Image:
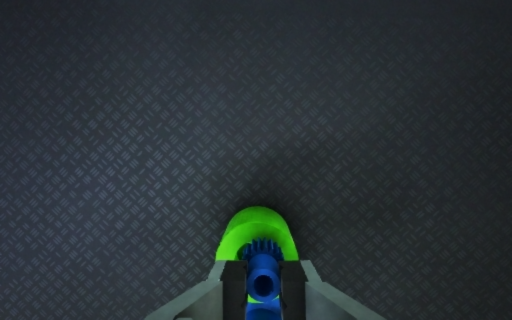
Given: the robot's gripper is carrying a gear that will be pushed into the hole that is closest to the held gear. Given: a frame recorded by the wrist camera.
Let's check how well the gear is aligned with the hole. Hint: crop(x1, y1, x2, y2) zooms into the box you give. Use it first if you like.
crop(200, 170, 330, 300)
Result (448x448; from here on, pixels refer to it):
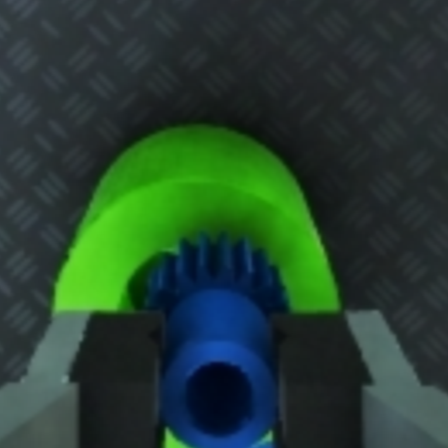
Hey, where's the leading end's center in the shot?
[215, 299]
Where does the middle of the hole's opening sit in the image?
[195, 321]
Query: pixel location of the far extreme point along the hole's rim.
[195, 398]
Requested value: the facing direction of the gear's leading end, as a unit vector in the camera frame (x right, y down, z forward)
[0.02, -0.03, 1.00]
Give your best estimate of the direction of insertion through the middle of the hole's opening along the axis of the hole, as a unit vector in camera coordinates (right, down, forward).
[0.03, -0.04, 1.00]
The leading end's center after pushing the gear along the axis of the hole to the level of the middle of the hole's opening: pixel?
[215, 276]
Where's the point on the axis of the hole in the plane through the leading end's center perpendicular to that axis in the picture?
[194, 347]
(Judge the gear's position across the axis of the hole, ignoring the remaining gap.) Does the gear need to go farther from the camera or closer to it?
Farther from the camera, by 8 mm.
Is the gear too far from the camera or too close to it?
Too close to the camera, by 8 mm.
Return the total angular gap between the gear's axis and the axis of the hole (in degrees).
0.5
